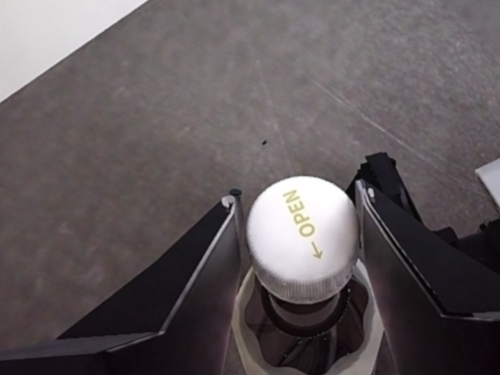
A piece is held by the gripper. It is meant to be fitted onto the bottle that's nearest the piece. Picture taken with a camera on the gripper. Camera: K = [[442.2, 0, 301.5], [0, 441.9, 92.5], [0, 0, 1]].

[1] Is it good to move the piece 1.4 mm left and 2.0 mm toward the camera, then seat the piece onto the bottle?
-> No. That move goes the wrong way. Shift the piece 1.4 mm left and 2.0 mm away from the camera. Then guide it straight on.
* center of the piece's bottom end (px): [304, 248]
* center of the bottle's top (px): [303, 274]
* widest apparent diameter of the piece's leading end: 106 px
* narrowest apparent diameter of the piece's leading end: 103 px
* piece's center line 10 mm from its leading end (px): [303, 232]
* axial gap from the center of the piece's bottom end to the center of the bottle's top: 25.0 mm
